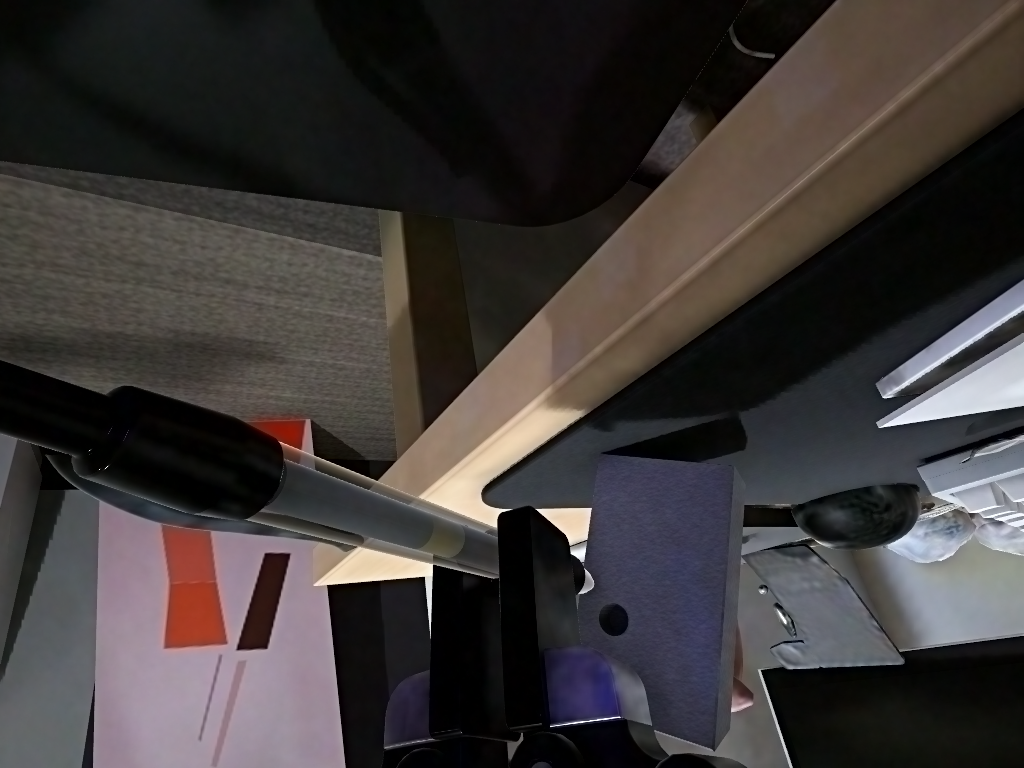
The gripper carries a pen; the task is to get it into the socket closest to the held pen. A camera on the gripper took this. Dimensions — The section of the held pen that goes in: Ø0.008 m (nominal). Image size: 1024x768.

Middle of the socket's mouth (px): (613,619)
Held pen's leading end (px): (588,583)
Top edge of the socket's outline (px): (612,603)
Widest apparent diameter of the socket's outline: 34 px
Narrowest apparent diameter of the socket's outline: 29 px
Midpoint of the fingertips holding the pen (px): (501,534)
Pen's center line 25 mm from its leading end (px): (554,572)
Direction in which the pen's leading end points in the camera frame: [0.45, 0.40, 0.80]
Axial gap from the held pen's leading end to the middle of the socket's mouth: 25.2 mm
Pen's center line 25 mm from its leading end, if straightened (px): (553,580)
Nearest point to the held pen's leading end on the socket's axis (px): (586,621)
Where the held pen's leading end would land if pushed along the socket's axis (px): (614,585)
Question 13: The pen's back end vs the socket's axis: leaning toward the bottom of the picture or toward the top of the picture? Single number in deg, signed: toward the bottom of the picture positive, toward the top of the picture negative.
-4
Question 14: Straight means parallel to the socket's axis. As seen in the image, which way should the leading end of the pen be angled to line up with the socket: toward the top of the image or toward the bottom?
top
